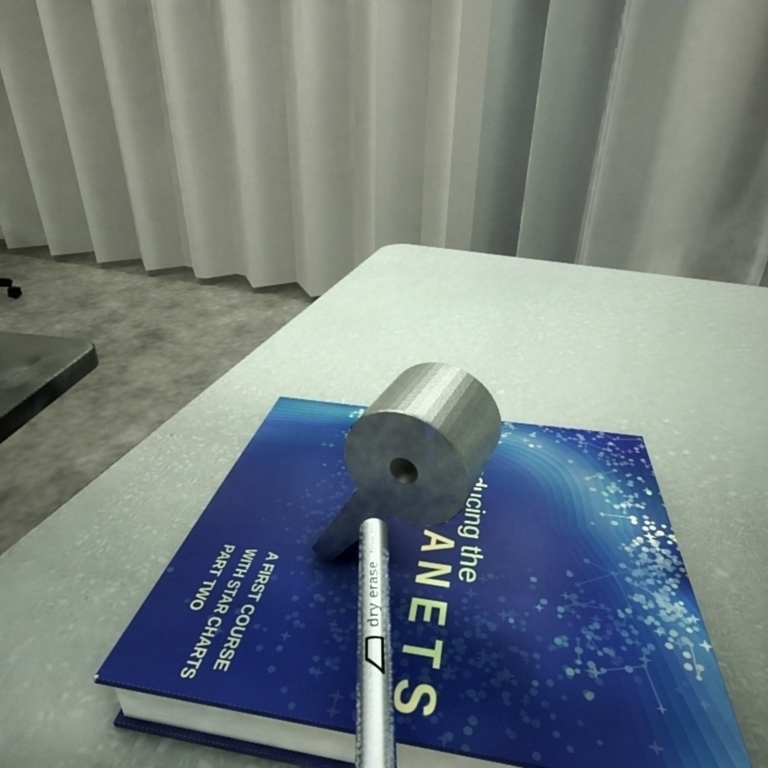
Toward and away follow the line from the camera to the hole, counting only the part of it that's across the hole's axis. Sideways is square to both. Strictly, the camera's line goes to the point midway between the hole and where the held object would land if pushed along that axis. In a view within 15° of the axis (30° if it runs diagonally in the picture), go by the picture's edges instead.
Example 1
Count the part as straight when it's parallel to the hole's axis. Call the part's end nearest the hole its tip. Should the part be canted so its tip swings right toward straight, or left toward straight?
Right
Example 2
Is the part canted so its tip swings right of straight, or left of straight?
Left
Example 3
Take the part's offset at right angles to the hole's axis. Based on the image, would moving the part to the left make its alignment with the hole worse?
No
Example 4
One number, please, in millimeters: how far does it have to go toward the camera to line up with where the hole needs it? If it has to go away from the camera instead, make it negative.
+4 mm
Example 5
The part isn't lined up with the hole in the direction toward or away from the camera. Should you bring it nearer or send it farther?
Nearer
